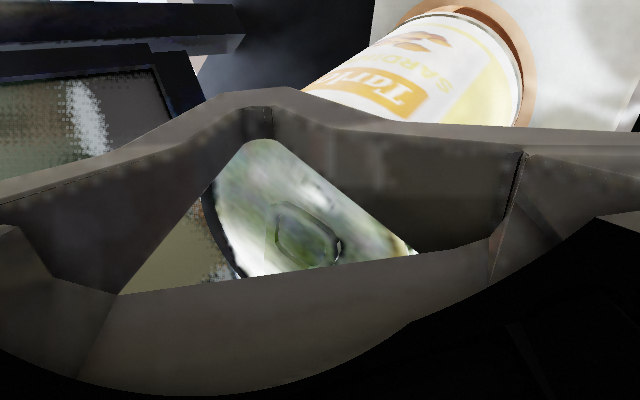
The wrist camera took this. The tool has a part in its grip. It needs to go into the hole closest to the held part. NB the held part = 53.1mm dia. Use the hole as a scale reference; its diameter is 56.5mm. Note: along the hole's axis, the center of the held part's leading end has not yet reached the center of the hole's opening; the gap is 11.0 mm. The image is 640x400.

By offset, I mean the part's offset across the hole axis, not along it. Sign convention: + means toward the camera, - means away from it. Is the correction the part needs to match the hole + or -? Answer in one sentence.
The correction is -.

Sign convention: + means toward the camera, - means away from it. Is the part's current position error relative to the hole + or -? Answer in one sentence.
The error is +.

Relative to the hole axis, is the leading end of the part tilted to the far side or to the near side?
far side

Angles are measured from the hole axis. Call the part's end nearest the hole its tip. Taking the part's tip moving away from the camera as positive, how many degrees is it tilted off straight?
10°

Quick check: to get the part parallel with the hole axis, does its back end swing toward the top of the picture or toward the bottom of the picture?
up

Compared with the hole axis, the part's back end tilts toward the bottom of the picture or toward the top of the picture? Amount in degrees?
14° down

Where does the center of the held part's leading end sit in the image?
(438, 94)

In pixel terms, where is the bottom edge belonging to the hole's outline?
(461, 164)

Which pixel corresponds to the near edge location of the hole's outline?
(522, 68)

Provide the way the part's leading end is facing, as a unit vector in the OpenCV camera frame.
[0.52, -0.52, 0.67]

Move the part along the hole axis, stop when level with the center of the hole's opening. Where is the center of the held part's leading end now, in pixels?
(455, 89)

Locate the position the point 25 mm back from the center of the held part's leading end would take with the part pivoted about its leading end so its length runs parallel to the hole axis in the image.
(392, 106)
